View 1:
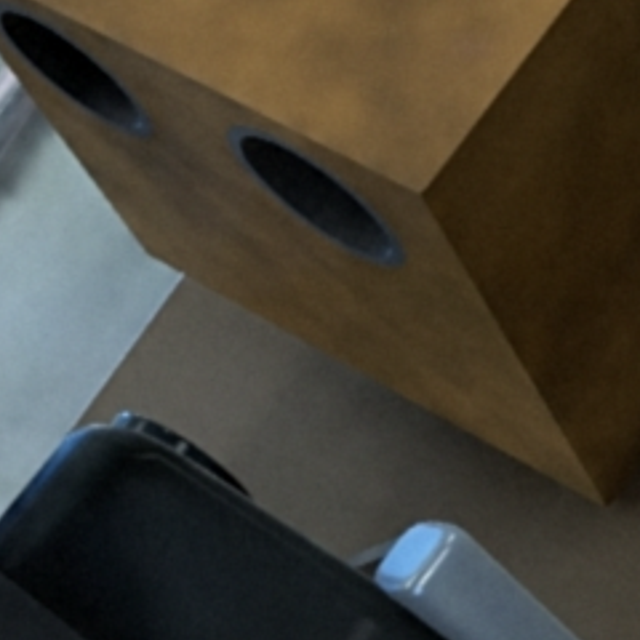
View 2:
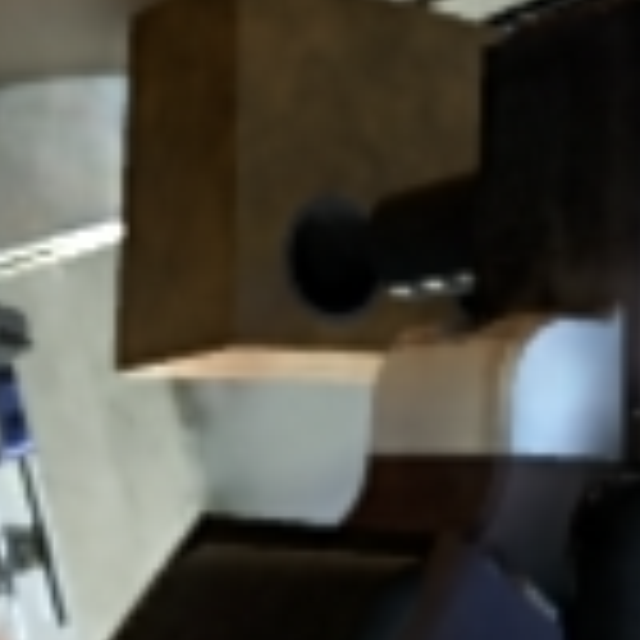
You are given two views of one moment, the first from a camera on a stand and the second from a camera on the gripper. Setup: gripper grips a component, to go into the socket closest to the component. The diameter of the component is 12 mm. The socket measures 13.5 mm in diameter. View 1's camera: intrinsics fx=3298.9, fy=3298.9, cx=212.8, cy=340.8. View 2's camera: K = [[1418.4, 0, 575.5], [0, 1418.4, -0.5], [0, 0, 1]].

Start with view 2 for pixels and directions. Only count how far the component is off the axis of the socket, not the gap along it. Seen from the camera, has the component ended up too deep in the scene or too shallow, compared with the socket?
Too shallow

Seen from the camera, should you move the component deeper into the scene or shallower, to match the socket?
Deeper

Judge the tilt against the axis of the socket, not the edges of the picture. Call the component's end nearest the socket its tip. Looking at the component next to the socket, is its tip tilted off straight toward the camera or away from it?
Its tip is tilted off away from the camera.
